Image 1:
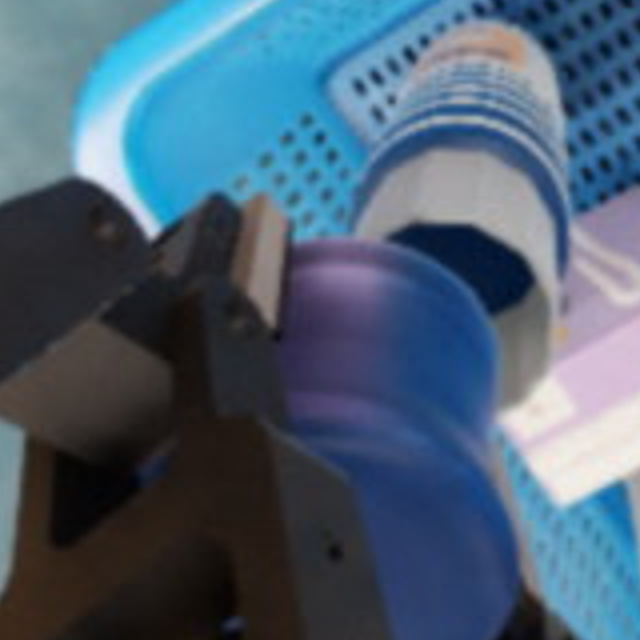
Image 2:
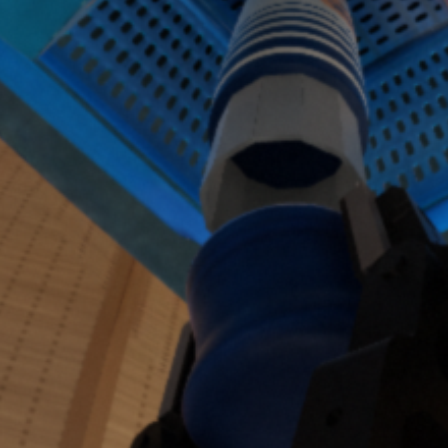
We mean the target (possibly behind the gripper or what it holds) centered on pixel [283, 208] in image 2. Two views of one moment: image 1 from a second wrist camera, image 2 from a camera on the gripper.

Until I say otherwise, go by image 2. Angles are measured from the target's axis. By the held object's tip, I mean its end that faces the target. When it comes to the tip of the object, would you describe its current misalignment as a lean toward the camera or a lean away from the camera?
Away
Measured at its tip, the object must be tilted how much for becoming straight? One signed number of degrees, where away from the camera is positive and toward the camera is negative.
-5°
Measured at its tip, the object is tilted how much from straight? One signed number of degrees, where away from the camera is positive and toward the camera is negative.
+5°
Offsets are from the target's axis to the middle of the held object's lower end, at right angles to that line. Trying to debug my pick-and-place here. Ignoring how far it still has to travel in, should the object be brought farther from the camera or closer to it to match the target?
Closer
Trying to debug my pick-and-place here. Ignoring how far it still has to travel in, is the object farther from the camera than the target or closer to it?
Farther
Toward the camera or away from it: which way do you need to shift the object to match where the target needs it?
Toward
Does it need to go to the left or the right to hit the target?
left
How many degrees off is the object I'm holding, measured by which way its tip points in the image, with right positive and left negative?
-10°
